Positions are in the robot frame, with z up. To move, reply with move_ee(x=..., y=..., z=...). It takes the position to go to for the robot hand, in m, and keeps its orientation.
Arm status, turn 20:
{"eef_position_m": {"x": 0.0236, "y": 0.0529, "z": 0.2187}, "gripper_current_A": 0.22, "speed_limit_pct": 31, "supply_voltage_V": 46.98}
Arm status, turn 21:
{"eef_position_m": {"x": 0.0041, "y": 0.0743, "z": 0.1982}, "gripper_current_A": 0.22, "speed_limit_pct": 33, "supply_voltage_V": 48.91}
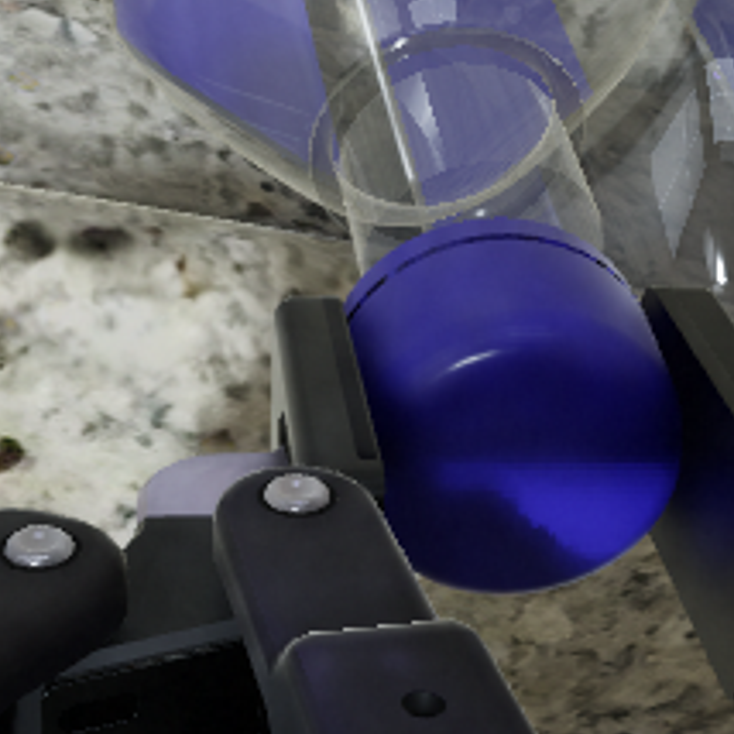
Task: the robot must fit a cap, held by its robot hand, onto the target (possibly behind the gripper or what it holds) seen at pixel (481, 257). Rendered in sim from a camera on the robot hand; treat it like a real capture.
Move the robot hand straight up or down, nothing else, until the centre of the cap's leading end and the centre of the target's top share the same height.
move_ee(x=0.0041, y=0.0743, z=0.1812)
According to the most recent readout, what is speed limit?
33%
